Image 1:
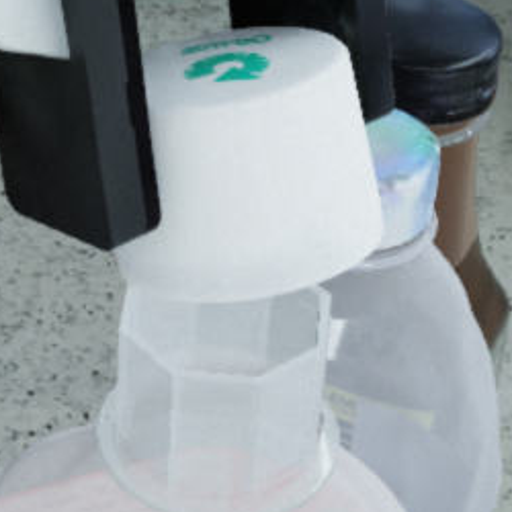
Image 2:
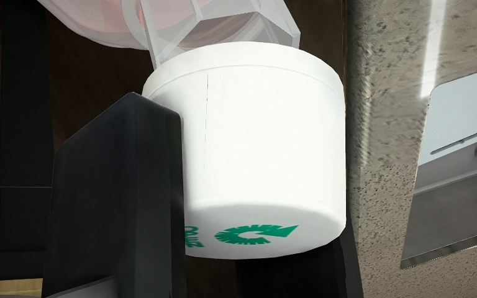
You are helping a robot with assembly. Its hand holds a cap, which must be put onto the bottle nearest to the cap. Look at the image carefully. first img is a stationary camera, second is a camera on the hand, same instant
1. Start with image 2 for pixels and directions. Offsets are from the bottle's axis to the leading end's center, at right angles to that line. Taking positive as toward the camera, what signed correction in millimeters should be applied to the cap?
-2 mm
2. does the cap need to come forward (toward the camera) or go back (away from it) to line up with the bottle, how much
back, 2 mm
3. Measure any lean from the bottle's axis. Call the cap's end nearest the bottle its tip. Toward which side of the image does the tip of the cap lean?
Right
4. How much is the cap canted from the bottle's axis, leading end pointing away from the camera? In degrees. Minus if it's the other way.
-10.4
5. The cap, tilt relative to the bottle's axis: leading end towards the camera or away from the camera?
Towards
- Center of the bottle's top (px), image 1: x=226, y=311
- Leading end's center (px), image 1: x=250, y=245
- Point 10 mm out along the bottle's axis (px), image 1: x=231, y=249
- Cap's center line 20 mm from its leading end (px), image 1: x=223, y=92
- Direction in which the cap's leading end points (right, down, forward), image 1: [0.18, 0.90, 0.40]
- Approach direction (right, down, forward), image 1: [-0.03, 0.77, 0.63]
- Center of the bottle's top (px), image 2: x=230, y=68
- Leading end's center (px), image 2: x=242, y=100
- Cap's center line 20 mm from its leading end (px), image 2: x=244, y=215
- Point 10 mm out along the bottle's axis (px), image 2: x=244, y=107
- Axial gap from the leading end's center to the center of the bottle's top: 10 mm
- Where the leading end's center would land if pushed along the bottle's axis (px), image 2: x=226, y=59
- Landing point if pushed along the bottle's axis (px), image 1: x=245, y=310
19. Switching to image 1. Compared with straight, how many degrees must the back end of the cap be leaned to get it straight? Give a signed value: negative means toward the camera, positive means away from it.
-14.5°
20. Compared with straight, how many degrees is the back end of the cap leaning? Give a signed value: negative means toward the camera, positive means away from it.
+14.5°
